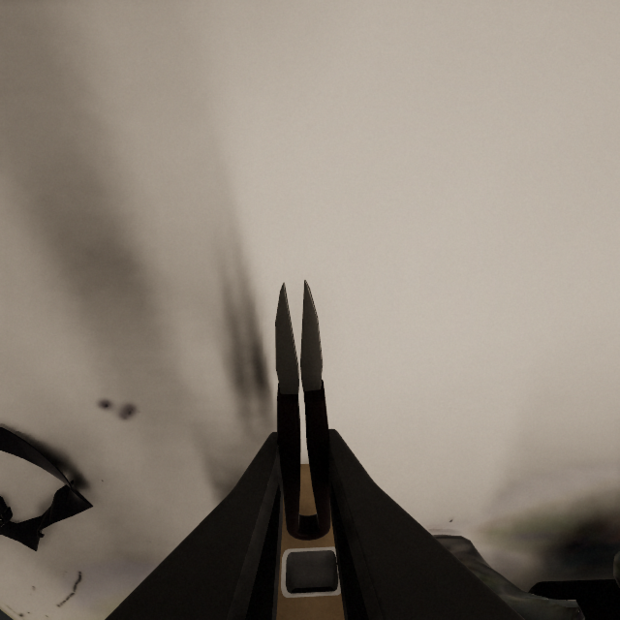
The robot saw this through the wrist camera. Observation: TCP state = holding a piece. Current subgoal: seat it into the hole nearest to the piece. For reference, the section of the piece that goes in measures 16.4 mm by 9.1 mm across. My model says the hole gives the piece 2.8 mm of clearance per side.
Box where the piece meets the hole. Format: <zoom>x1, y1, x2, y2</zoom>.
<zoom>220, 400, 440, 620</zoom>
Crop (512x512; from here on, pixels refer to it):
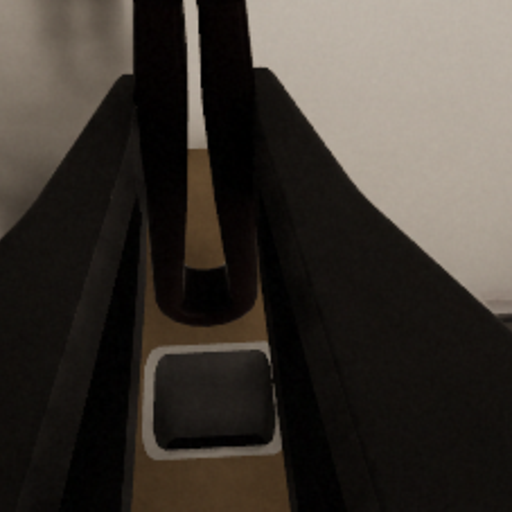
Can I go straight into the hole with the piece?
Yes. It's lined up and straight, so push it straight in.
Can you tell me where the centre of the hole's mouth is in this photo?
[213, 397]
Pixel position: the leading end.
[207, 304]
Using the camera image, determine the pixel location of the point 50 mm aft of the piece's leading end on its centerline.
[195, 107]
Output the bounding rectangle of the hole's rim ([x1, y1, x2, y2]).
[152, 348, 277, 451]
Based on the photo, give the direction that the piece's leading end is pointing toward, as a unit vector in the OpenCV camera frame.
[0.03, 0.87, 0.49]
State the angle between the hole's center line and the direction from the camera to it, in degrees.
22°
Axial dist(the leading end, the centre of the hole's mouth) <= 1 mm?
no
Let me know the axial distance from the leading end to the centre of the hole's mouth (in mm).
27.7 mm
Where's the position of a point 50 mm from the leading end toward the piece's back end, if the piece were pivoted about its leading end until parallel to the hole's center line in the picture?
[198, 103]
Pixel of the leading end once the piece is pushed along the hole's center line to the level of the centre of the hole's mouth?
[211, 385]
